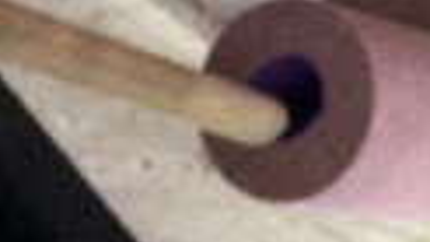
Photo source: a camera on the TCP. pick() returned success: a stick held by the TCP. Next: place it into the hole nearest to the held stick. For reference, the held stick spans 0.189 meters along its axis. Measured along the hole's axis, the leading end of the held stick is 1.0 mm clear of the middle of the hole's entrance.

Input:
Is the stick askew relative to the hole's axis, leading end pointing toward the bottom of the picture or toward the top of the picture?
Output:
Down
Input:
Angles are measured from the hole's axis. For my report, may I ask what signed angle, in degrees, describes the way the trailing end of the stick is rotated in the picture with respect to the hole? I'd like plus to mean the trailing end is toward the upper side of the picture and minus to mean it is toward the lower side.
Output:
+4°
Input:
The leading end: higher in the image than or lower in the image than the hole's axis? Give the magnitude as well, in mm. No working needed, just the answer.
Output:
2 mm lower
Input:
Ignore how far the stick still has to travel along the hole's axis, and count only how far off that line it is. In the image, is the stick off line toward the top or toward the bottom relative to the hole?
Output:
Toward the bottom
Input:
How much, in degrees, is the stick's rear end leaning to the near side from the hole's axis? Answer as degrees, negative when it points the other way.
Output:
1
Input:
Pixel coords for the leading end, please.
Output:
(265, 122)
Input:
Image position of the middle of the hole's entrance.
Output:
(282, 99)
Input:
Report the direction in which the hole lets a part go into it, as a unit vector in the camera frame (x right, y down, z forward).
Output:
[0.65, 0.19, 0.74]
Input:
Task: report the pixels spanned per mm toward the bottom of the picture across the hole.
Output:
12.7
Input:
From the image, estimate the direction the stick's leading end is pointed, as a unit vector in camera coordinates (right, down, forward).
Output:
[0.62, 0.26, 0.74]
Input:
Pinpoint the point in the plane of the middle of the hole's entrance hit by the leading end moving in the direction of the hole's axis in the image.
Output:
(271, 123)
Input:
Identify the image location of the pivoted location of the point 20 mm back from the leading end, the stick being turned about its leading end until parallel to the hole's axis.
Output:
(116, 92)
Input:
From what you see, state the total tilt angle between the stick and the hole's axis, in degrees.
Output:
4
